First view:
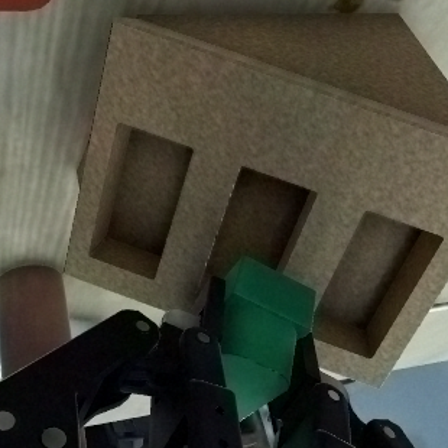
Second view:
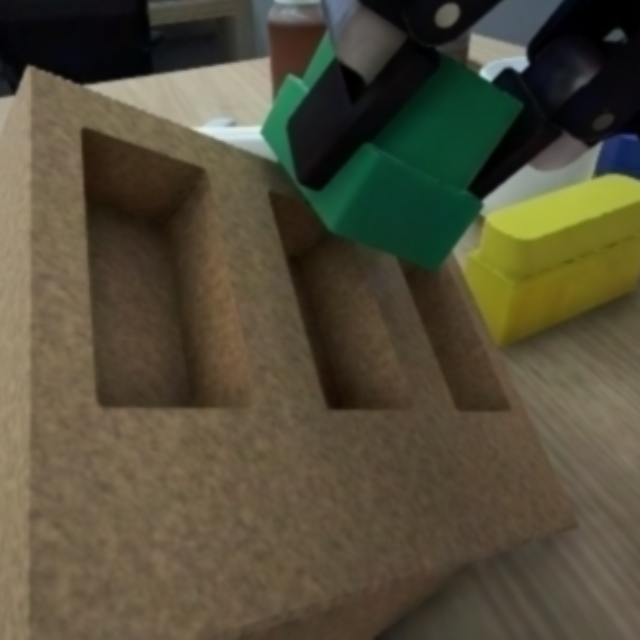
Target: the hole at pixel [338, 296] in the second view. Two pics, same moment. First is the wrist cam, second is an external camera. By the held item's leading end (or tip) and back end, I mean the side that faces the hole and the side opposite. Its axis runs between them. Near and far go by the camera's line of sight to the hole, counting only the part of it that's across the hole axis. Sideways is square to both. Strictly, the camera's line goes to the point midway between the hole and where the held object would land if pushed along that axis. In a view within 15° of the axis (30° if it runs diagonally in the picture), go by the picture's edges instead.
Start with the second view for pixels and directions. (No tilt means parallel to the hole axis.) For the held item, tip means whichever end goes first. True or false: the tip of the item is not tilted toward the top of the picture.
True
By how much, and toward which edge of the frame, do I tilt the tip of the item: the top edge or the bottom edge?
19° toward the top edge
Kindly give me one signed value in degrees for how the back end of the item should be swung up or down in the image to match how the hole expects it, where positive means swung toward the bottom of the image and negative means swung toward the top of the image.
+19°
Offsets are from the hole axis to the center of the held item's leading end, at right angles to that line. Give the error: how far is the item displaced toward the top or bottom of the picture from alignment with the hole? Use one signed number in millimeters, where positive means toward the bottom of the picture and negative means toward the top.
-21.2 mm
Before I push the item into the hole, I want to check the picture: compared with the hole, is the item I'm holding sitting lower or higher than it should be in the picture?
higher
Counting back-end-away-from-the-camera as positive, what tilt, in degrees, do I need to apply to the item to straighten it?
-12 degrees
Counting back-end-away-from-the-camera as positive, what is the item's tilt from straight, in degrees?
12 degrees
